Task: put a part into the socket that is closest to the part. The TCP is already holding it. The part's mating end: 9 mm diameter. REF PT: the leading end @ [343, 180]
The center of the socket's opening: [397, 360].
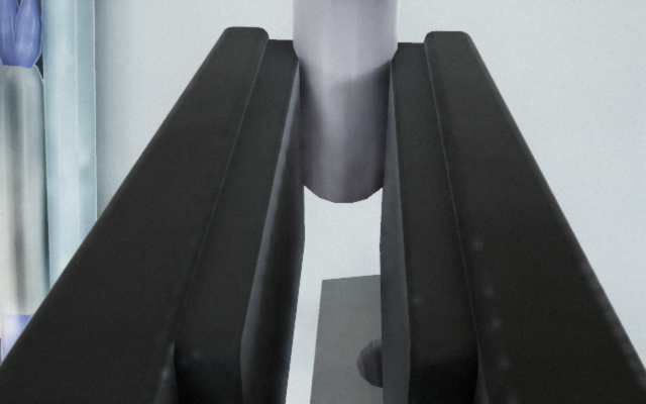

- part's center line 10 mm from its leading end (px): [344, 91]
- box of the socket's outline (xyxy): [356, 333, 439, 389]
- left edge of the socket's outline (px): [356, 366]
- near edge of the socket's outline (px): [402, 389]
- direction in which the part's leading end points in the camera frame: [0.01, 0.78, 0.62]
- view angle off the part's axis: 53 degrees
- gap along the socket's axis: 29 mm
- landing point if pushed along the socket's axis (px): [379, 400]
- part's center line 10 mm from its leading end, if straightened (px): [328, 85]
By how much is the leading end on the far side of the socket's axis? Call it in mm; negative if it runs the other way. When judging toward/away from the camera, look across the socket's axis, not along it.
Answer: -6
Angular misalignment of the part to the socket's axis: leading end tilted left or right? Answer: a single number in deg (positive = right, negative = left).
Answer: -8
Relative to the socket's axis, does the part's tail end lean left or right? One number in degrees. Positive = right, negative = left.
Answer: 8
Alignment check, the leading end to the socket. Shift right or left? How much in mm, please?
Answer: right, 3 mm
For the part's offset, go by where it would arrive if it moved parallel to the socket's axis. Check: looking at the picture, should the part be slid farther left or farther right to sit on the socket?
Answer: Farther right
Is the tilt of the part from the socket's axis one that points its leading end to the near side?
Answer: no
